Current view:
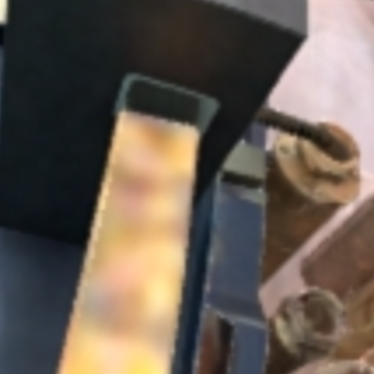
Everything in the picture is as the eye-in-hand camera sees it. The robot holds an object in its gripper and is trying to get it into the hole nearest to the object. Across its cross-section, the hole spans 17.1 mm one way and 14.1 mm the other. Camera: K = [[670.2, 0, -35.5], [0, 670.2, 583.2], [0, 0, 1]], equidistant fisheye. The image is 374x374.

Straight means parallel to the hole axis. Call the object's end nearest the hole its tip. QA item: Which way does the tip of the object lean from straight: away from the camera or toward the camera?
The tip leans 8° away from the camera.
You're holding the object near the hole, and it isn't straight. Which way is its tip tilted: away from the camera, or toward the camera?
away
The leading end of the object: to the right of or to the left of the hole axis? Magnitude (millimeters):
1.0 mm left
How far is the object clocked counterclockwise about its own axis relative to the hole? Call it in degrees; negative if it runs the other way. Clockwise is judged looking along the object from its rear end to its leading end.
+5
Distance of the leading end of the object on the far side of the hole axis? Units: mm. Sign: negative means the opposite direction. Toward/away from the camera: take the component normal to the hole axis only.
-4.0
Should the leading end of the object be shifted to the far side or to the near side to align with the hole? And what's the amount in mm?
4.0 mm to the far side
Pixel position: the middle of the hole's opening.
[164, 108]
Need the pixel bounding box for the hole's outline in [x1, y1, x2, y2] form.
[119, 77, 213, 138]
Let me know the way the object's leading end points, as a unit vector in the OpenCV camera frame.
[0.25, -0.96, 0.10]
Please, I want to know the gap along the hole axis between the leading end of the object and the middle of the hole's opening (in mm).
11.9
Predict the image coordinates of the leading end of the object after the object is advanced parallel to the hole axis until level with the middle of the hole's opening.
[162, 95]
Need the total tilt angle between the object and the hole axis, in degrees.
8
